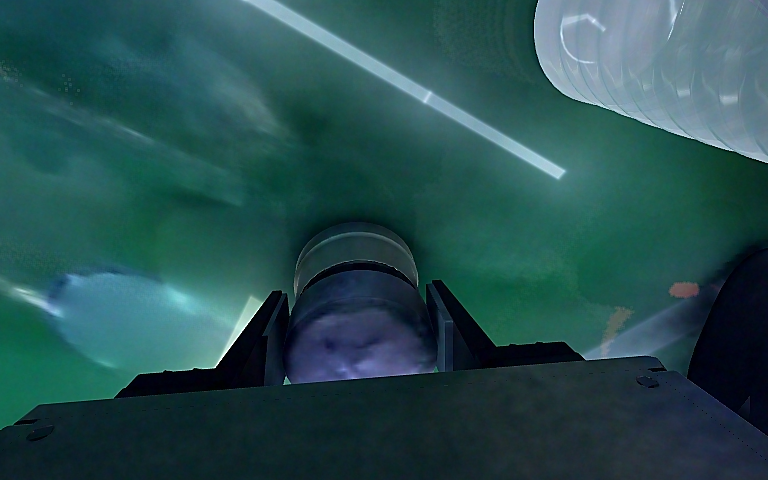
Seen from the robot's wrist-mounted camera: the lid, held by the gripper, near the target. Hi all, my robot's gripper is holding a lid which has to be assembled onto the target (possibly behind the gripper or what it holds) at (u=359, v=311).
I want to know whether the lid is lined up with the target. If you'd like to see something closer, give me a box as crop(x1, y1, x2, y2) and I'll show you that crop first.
crop(240, 200, 450, 410)
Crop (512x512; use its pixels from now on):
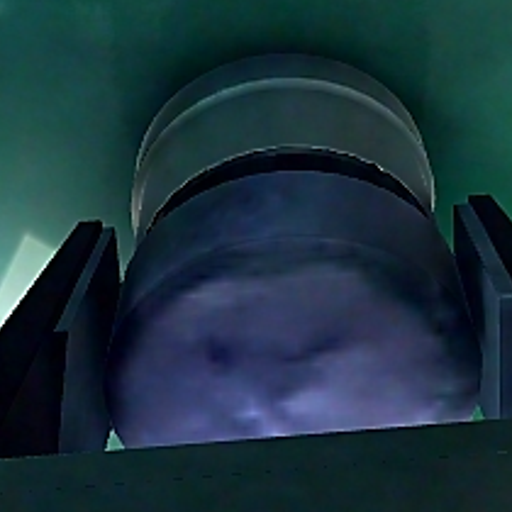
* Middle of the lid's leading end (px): x=293, y=312
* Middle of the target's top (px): x=290, y=271
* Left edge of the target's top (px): x=132, y=286
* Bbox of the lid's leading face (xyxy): [119, 170, 461, 432]
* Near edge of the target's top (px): x=280, y=140
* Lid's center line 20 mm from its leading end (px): x=296, y=397
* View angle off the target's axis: 41°
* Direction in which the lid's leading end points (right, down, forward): [-0.08, -0.49, 0.87]
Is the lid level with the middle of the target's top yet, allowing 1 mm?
No
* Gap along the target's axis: 8 mm
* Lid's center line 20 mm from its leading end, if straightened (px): x=300, y=398
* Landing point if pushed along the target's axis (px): x=290, y=282
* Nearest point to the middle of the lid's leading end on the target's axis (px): x=292, y=302
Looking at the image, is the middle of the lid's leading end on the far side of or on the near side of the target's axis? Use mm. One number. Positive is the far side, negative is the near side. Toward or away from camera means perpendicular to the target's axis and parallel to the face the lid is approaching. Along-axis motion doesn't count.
3
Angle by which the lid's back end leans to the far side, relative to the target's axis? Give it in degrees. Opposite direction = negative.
-1
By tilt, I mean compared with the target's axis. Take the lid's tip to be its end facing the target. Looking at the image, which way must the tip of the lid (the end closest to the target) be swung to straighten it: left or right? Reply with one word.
left
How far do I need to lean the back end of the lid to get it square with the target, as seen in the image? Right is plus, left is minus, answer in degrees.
2°
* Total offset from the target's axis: 3 mm
